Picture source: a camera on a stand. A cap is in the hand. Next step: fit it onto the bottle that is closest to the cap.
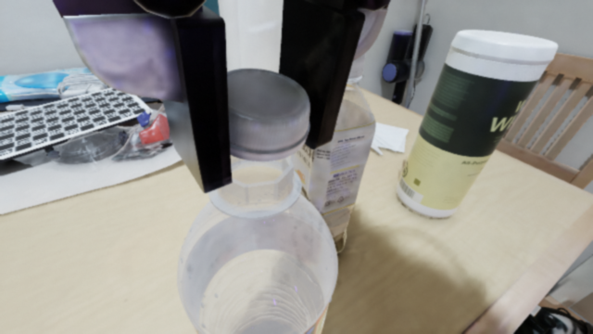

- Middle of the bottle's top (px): x=255, y=161
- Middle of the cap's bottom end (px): x=258, y=126
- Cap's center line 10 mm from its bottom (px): x=262, y=96
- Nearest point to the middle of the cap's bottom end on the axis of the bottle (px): x=253, y=127
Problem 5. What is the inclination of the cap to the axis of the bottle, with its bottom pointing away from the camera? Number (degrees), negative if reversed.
14
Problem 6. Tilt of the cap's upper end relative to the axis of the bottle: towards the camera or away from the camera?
Towards
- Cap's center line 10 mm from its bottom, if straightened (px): x=257, y=91
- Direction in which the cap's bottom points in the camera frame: [-0.21, 0.64, 0.74]
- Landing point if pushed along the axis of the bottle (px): x=259, y=160
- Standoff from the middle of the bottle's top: 11.8 mm
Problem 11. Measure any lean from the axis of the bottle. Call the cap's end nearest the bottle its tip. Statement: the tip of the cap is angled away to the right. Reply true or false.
false
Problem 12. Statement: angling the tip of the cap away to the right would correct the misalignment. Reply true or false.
true
